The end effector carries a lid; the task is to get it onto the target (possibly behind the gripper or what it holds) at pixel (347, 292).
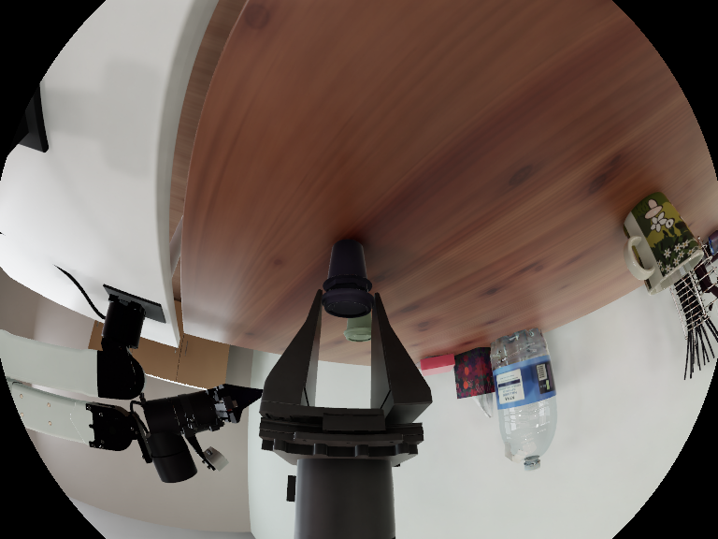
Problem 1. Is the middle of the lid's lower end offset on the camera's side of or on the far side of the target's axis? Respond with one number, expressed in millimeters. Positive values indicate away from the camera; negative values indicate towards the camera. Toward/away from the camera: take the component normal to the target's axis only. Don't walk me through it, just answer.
-7
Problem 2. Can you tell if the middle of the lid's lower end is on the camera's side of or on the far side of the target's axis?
Camera's side
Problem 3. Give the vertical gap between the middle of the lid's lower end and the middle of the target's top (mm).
9 mm
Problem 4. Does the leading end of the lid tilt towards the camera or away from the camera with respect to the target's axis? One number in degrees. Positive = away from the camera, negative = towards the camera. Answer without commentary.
-0.2
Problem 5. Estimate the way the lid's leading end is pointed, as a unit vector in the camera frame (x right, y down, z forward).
[0.01, -0.86, 0.52]
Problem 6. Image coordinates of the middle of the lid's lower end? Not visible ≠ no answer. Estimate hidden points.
(348,300)
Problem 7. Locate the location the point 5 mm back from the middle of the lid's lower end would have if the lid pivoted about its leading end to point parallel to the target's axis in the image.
(348,307)
